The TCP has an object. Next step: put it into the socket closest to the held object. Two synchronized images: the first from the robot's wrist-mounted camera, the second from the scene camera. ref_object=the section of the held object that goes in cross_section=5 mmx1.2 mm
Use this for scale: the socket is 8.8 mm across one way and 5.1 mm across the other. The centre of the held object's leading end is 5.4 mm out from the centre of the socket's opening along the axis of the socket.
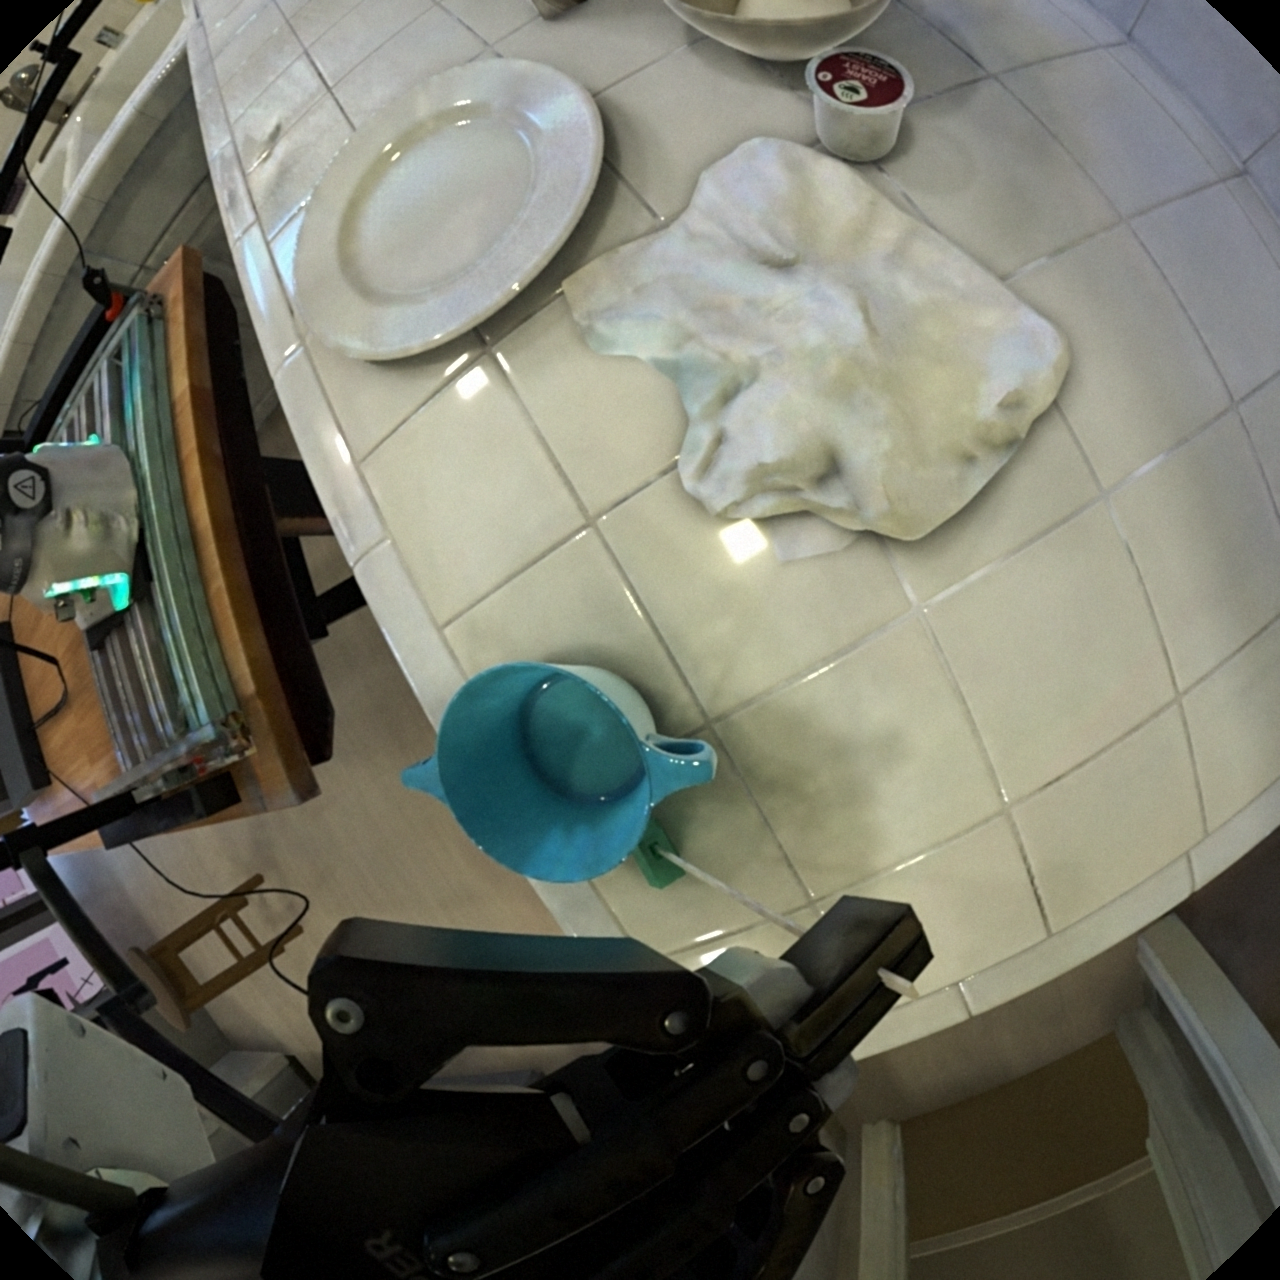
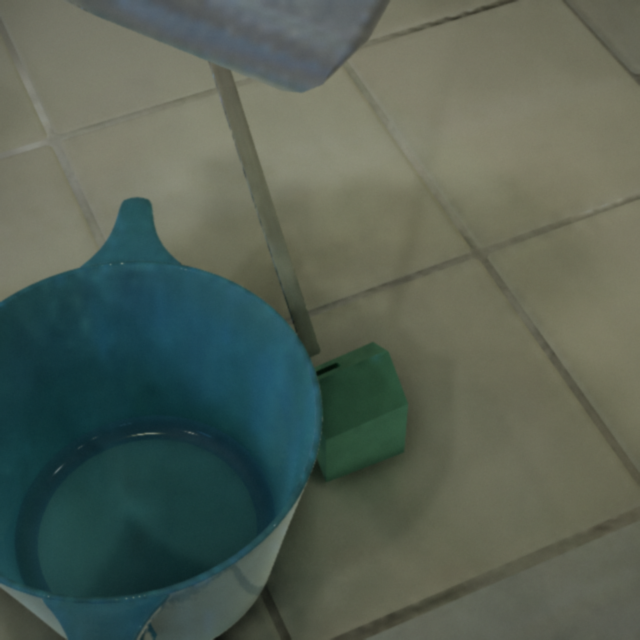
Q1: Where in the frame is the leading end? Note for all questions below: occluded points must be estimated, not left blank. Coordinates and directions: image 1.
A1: (658, 849)
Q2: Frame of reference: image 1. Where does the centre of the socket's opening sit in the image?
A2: (656, 851)
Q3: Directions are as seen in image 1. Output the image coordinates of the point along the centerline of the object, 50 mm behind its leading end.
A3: (692, 870)
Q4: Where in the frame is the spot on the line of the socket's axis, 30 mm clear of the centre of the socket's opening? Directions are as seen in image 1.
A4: (681, 855)
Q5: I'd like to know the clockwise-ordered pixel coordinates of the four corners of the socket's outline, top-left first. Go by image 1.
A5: (647, 845), (656, 840), (665, 856), (656, 861)
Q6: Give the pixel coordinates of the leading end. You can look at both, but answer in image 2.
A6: (312, 355)
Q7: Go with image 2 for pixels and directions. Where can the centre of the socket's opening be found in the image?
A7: (324, 370)
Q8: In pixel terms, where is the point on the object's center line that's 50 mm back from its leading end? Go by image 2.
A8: (259, 186)
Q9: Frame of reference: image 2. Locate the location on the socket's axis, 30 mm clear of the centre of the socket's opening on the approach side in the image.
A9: (286, 271)
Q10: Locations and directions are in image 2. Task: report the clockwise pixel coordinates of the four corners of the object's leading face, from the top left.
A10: (304, 358), (319, 351), (321, 352), (305, 359)
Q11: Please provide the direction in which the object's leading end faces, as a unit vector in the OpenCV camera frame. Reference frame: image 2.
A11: [0.28, 0.90, 0.34]
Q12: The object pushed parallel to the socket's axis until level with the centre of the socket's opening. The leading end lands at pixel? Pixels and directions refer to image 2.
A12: (319, 373)
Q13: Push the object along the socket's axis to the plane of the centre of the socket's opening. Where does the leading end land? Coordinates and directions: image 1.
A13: (653, 848)
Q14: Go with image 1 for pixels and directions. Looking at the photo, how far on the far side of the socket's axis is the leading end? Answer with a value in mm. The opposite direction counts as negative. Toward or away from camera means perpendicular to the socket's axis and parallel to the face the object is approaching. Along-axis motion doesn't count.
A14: -2
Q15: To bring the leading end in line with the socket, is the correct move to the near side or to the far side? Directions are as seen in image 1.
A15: Far side
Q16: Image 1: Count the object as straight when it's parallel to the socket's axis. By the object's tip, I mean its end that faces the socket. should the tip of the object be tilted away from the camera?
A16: no
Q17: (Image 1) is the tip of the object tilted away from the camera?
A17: yes
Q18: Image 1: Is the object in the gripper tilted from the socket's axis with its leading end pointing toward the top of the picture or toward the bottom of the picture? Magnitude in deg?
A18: Up, 7°
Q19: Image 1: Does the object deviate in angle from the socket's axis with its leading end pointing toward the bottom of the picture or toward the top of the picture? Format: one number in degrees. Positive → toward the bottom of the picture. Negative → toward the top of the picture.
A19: -7
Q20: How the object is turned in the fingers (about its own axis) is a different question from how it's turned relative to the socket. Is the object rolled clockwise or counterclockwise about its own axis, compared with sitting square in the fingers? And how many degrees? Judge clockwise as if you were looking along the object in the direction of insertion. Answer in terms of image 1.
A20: Counterclockwise, 2°
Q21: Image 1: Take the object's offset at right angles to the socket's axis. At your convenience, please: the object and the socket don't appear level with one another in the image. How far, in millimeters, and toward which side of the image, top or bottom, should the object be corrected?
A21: Toward the bottom, 1 mm
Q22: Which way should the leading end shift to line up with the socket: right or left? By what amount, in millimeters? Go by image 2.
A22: Right, 2 mm
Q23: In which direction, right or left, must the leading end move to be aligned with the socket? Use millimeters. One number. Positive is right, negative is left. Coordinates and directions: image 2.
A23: +2
